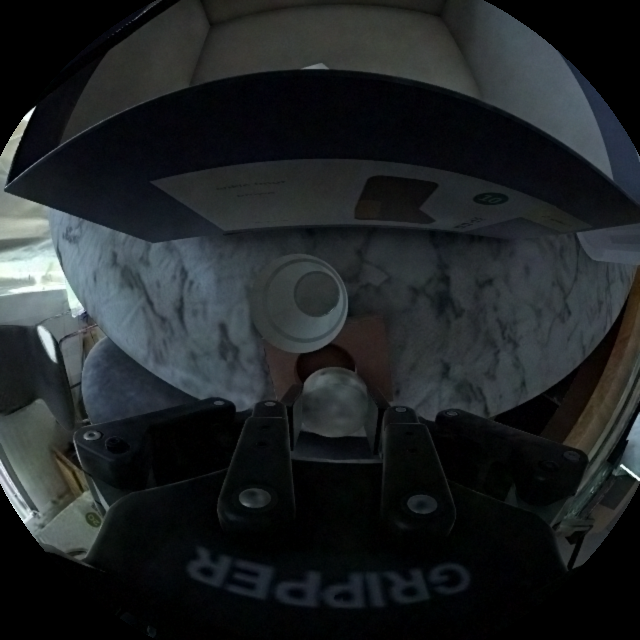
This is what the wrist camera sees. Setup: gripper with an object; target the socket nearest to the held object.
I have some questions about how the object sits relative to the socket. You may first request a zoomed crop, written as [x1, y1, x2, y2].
[270, 330, 410, 470]
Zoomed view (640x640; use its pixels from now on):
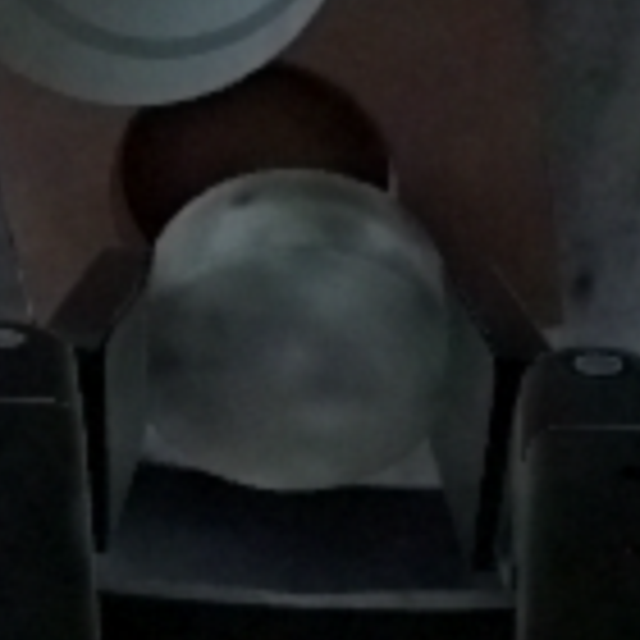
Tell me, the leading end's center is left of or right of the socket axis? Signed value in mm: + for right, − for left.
6
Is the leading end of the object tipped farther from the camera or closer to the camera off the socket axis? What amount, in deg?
11° closer
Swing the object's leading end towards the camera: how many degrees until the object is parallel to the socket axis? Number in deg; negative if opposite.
-11
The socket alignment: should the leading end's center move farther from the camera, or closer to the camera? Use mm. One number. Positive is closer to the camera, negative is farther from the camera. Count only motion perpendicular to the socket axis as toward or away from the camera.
8
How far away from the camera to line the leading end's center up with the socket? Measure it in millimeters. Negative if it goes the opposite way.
-8
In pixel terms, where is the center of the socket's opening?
(251, 197)
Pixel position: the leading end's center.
(295, 296)
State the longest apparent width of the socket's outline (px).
287
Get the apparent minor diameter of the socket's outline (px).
264
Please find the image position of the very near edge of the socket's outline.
(260, 58)
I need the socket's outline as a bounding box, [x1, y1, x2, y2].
[109, 59, 395, 324]
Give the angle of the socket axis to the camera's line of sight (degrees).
21
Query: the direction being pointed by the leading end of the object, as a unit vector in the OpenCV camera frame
[0.08, -0.32, 0.94]
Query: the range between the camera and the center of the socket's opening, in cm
14.8 cm
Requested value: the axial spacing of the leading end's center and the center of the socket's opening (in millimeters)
12
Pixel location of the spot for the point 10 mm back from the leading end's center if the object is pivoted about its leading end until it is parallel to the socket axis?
(294, 334)
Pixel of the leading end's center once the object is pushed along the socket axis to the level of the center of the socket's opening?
(296, 259)
